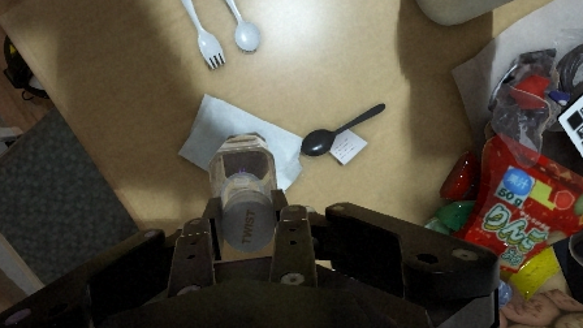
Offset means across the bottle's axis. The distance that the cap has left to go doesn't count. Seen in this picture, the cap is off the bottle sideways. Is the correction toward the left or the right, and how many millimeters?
Toward the left, 5 mm
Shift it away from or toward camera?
Toward
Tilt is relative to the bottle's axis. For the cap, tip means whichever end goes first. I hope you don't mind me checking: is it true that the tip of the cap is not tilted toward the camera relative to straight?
Yes
